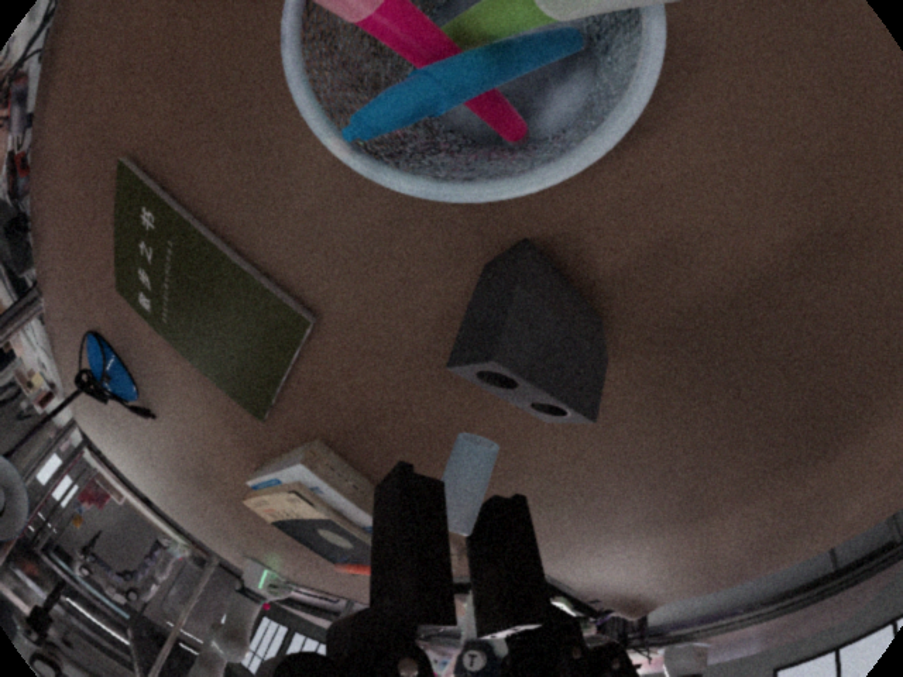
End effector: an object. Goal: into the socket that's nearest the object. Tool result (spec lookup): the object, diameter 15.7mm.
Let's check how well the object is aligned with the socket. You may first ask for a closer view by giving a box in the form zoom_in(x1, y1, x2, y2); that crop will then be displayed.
zoom_in(320, 320, 610, 610)
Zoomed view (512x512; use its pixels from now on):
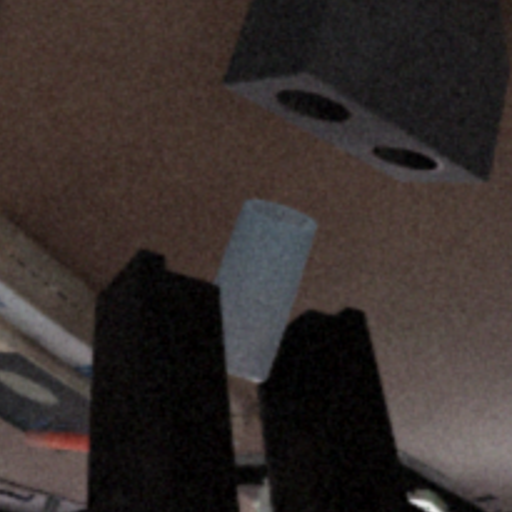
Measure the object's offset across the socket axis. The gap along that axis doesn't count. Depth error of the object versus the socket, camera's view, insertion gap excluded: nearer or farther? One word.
nearer
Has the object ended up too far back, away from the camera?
No
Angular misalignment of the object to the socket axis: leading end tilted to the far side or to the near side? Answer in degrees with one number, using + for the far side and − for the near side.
+6
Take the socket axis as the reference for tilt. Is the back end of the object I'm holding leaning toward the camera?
Yes.
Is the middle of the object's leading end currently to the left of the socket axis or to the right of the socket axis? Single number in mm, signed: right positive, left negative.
+0.2
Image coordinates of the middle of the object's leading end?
(279, 214)
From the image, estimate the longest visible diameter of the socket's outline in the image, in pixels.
78
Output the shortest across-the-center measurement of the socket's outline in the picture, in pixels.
24
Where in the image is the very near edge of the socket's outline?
(317, 94)
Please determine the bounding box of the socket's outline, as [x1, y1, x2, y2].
[275, 89, 351, 121]
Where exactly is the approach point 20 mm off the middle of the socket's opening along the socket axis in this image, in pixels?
(286, 191)
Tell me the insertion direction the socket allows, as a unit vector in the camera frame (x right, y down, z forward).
[0.32, -0.87, 0.37]
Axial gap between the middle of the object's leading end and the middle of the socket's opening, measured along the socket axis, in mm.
26.4 mm
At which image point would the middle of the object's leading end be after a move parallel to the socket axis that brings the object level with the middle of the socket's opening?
(317, 94)
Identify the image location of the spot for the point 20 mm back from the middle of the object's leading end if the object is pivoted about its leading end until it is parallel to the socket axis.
(247, 310)
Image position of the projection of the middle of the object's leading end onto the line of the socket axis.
(277, 219)
